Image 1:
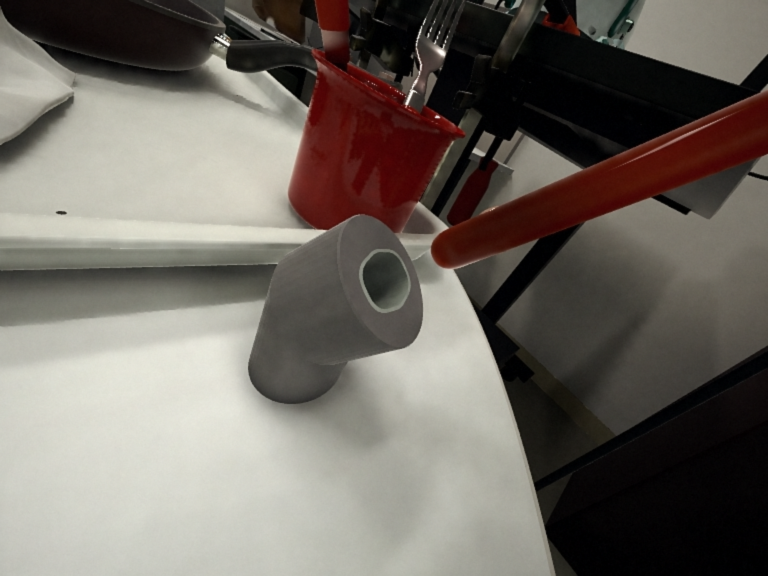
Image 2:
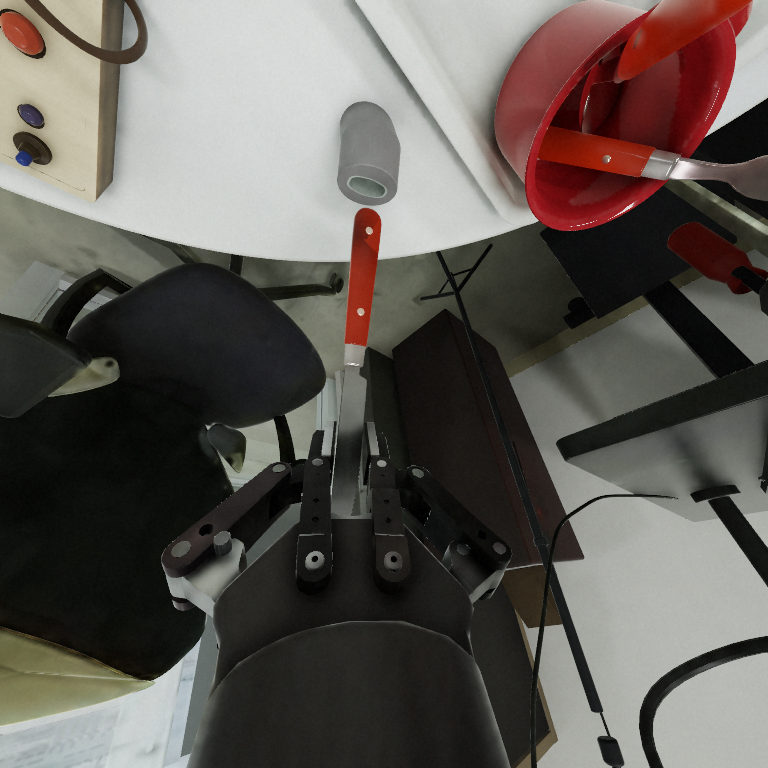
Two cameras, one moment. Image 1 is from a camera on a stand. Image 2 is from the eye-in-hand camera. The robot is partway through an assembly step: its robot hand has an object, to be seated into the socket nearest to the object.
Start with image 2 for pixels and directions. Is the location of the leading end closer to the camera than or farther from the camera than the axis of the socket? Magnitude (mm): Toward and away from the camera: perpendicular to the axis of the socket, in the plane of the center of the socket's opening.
Closer, 0.4 mm
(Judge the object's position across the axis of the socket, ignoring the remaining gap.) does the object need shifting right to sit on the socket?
no
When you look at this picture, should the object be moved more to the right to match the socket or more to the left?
left
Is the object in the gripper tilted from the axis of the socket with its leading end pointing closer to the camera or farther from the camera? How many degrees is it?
0°
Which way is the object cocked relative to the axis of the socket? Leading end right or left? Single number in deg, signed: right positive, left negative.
1
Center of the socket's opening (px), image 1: [388, 278]
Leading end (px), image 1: [434, 255]
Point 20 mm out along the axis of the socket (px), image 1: [455, 252]
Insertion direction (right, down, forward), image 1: [-0.80, 0.30, 0.52]
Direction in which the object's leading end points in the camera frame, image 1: [-0.79, 0.30, 0.53]
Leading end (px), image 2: [369, 209]
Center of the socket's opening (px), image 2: [367, 187]
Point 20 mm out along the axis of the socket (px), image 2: [364, 218]
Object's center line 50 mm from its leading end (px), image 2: [361, 287]
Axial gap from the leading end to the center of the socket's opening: 14.1 mm
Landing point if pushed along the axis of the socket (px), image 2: [371, 187]
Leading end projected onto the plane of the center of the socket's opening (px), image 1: [389, 273]
